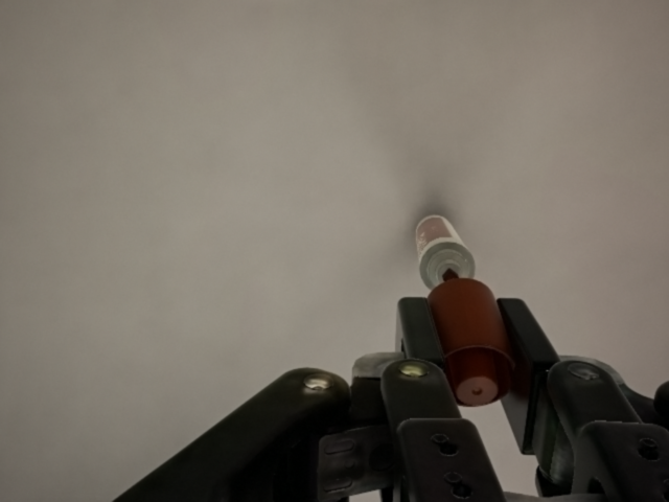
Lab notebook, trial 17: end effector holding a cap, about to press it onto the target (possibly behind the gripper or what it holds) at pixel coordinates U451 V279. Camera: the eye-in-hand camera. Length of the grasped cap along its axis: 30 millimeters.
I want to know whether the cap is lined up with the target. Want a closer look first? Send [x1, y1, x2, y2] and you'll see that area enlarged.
[380, 220, 540, 380]
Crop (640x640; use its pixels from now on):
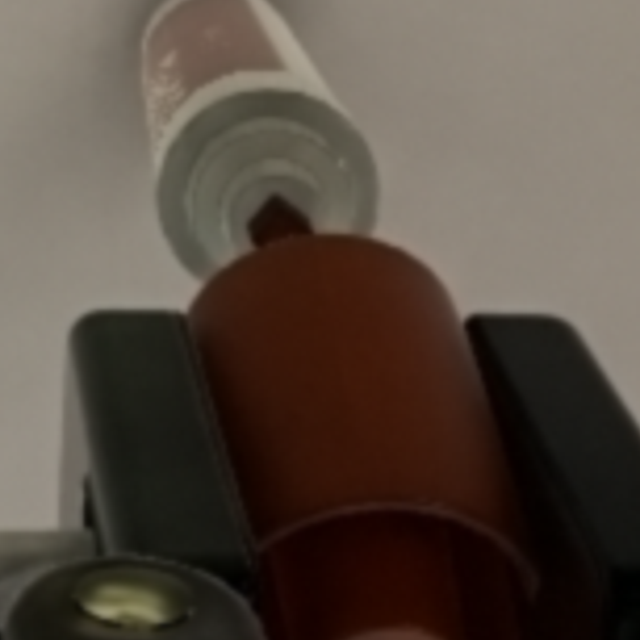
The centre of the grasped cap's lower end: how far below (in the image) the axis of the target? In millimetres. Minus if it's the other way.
+1.6
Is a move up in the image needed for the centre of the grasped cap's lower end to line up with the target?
yes
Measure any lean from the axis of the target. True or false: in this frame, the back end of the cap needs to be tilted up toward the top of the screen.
True
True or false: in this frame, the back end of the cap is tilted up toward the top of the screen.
False
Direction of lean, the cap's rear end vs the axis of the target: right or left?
right
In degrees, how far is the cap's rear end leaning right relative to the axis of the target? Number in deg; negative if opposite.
+3
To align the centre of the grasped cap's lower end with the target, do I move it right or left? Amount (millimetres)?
left, 0.3 mm
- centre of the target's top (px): (283, 239)
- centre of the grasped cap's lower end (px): (317, 344)
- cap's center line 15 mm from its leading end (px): (349, 500)
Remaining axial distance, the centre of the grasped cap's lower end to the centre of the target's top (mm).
Hard to tell when looking along the axis: probably 20 to 41 mm. A look from the side would help.
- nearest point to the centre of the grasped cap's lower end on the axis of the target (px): (313, 319)
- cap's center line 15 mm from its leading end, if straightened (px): (339, 404)
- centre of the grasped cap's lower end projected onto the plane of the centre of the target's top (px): (286, 260)
